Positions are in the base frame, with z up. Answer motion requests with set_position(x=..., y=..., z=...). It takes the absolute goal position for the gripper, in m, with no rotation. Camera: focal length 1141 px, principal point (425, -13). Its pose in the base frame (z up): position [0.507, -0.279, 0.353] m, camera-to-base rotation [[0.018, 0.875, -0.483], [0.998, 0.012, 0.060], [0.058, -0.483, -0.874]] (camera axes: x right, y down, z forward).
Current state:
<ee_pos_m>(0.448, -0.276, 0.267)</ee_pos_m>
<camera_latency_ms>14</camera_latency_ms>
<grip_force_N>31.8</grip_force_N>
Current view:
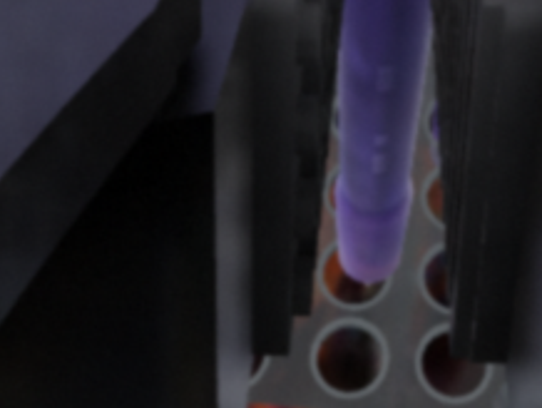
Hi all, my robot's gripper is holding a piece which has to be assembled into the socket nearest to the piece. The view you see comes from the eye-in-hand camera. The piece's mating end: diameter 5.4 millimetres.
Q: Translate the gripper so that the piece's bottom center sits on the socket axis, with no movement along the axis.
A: set_position(x=0.445, y=-0.278, z=0.267)
